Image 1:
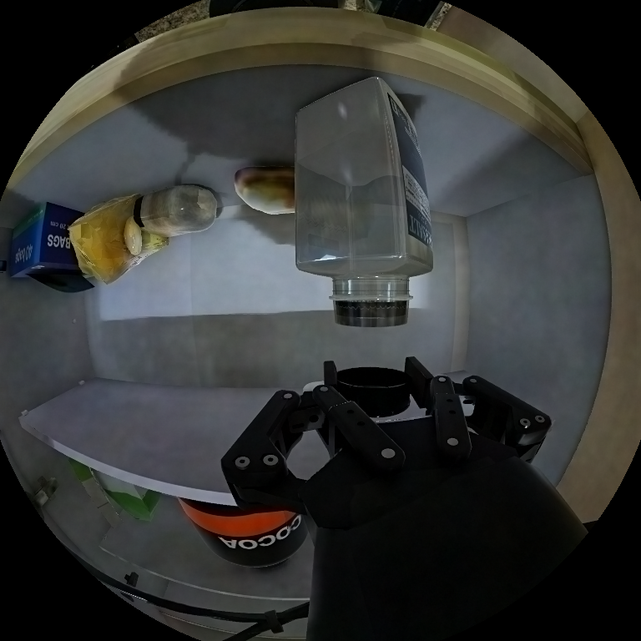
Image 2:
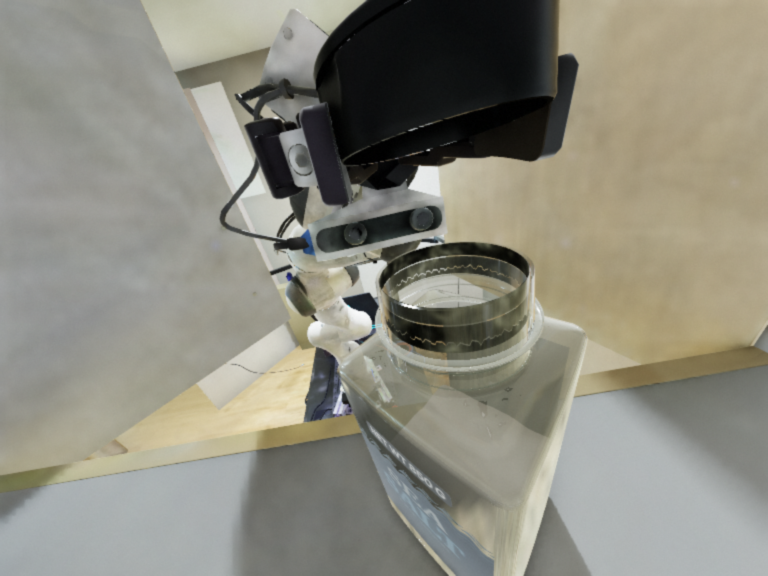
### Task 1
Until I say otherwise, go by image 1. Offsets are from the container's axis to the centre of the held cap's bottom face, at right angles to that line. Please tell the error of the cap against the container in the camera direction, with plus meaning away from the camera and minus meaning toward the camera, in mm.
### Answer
-5 mm

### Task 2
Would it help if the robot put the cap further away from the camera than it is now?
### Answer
Yes

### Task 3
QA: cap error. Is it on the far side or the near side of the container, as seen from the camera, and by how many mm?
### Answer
Near side, 5 mm

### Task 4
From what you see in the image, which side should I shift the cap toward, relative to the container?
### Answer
The left

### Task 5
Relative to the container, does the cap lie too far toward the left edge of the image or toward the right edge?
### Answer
It lies too far toward the right edge.

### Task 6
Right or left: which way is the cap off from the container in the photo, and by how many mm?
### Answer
Right, 2 mm

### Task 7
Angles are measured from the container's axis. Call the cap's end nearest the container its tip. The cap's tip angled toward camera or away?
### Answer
away

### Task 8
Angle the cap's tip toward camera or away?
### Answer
toward
